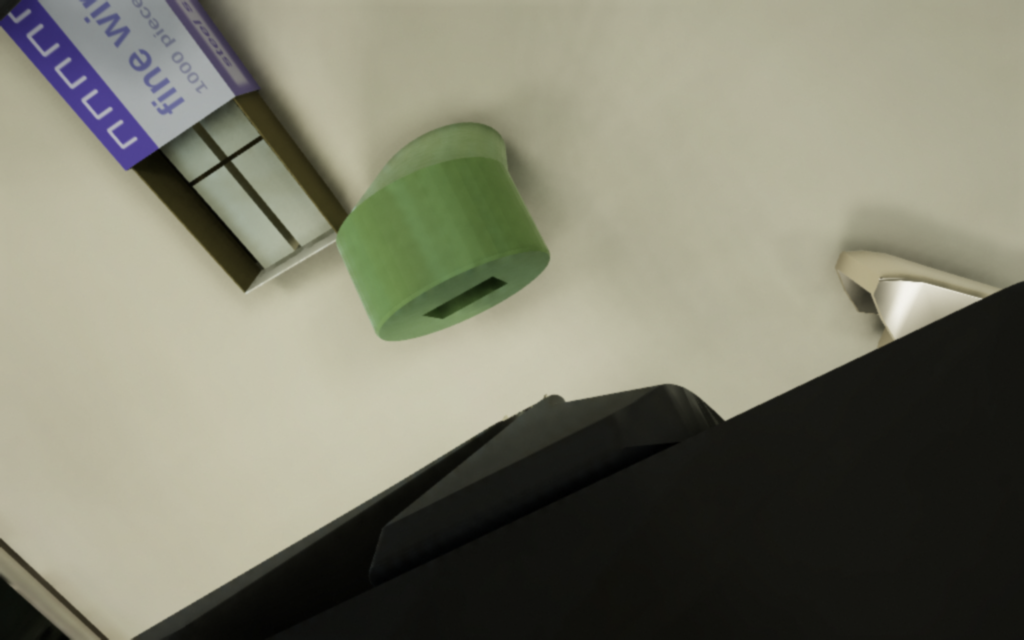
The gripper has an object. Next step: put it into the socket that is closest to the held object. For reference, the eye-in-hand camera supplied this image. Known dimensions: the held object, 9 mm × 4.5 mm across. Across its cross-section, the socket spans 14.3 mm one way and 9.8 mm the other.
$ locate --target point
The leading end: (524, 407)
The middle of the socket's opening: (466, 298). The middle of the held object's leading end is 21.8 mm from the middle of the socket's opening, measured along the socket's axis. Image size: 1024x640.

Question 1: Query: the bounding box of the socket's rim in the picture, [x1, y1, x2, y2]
[422, 276, 507, 319]
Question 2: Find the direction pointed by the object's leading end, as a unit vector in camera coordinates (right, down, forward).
[-0.48, -0.87, -0.02]
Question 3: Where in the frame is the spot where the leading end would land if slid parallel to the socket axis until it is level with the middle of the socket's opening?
(472, 301)
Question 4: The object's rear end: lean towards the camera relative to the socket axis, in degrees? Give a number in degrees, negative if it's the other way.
-11
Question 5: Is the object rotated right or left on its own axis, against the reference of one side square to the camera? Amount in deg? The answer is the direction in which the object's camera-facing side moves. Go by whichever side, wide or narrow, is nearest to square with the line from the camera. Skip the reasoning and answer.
Left, 13°
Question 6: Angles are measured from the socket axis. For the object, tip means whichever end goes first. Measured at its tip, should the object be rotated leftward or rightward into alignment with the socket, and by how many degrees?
Rightward, 3°
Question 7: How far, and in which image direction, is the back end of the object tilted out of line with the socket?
3° to the right
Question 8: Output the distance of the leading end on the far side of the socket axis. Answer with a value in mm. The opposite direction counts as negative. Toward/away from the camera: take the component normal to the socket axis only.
4.2
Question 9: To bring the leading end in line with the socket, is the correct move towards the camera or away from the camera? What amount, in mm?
Towards, 4.2 mm
